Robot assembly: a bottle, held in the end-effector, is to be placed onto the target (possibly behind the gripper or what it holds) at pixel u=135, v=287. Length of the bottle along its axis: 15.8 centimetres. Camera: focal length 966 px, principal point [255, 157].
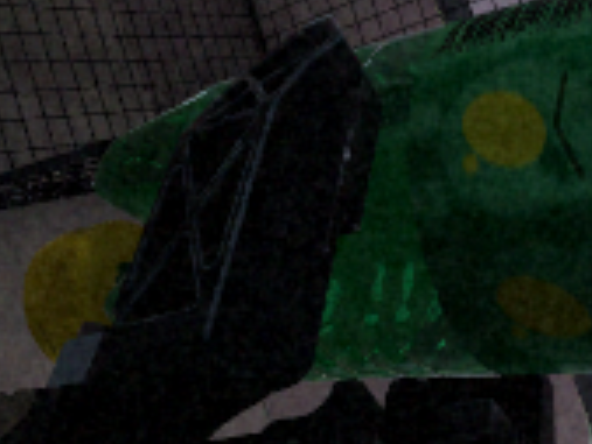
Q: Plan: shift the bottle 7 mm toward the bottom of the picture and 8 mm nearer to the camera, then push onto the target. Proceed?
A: No. Swing the bottle's back end 7° toward the top of the picture, pivoting on its leading end. Then make that move, and guide it straight on.
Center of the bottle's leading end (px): [176, 241]
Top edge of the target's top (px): [116, 219]
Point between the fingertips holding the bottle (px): [403, 156]
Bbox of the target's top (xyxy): [83, 219, 182, 357]
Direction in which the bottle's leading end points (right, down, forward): [-0.80, 0.16, 0.58]
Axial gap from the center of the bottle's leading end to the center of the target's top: 7 mm
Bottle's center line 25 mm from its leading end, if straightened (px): [273, 211]
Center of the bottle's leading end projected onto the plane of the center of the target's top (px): [152, 248]
